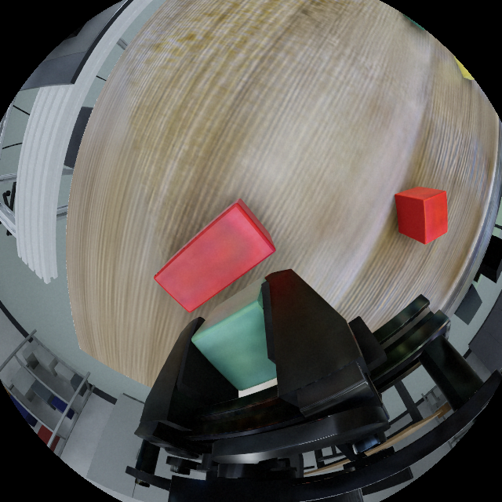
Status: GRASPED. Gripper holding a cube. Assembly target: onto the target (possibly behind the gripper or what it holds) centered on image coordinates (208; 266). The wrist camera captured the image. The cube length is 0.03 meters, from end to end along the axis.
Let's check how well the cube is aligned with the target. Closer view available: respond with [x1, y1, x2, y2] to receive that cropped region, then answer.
[50, 120, 340, 410]
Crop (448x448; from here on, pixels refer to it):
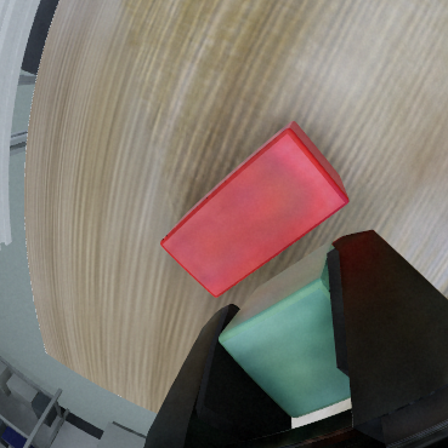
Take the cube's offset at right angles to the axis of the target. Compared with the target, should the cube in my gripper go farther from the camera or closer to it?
It should go closer to the camera.
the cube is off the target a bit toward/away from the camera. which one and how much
away, 15.4 mm
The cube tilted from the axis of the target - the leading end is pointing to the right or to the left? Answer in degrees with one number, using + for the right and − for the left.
11
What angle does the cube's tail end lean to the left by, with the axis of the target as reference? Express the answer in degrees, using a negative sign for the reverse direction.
11
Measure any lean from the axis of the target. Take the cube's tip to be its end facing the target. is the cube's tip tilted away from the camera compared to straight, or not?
yes
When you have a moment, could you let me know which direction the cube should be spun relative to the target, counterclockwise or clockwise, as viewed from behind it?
Counterclockwise
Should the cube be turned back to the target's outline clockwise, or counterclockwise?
counterclockwise
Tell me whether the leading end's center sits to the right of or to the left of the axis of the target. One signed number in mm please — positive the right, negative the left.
26.2
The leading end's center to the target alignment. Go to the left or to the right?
left
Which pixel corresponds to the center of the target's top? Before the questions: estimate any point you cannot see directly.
(245, 226)
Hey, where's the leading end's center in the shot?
(321, 301)
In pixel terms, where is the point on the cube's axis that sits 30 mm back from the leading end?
(305, 362)
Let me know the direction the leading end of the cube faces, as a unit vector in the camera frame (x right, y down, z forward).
[0.14, -0.13, 0.98]
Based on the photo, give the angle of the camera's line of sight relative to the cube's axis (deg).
27 deg
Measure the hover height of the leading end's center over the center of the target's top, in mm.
13.0 mm
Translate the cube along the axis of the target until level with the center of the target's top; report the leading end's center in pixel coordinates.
(319, 277)
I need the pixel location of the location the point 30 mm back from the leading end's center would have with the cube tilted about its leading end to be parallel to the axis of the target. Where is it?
(326, 382)
